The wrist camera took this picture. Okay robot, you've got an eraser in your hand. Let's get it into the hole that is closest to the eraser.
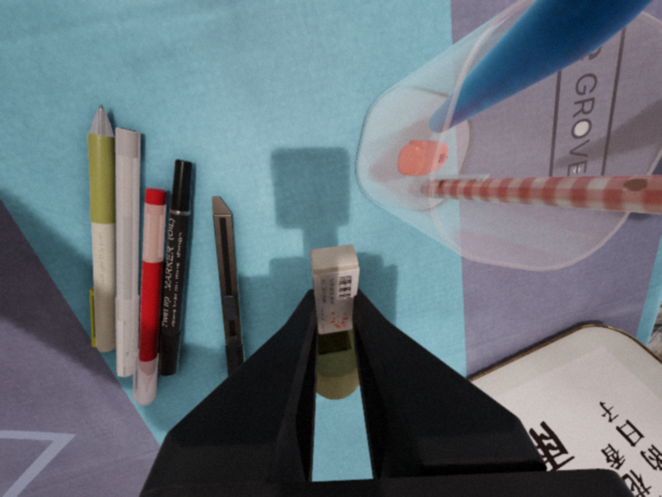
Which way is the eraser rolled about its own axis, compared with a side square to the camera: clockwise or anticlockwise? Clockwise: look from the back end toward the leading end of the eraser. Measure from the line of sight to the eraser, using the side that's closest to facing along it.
Anticlockwise

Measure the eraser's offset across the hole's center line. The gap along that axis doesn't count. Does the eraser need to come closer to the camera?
No.

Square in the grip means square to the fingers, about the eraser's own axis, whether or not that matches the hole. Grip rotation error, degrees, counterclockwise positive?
+7°

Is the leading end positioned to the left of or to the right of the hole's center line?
Right

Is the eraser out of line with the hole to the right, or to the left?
right

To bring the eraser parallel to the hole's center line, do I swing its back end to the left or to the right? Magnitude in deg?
1° left

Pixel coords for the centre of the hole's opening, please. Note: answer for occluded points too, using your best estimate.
(332, 340)

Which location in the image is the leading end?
(334, 323)

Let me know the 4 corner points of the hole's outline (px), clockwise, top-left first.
(314, 332), (347, 327), (352, 349), (317, 355)

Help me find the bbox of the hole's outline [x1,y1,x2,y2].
[314, 327, 352, 355]

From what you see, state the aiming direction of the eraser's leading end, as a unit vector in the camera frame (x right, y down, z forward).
[0.01, 0.66, 0.75]

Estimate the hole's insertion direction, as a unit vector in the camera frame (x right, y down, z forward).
[0.04, 0.66, 0.75]

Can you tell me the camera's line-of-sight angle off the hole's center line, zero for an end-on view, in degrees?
23

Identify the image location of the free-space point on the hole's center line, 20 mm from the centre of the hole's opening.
(331, 324)

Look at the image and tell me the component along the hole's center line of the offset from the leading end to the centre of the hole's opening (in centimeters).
2.7

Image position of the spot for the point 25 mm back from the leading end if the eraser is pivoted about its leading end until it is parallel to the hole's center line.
(332, 296)

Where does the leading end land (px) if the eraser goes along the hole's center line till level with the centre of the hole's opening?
(335, 345)
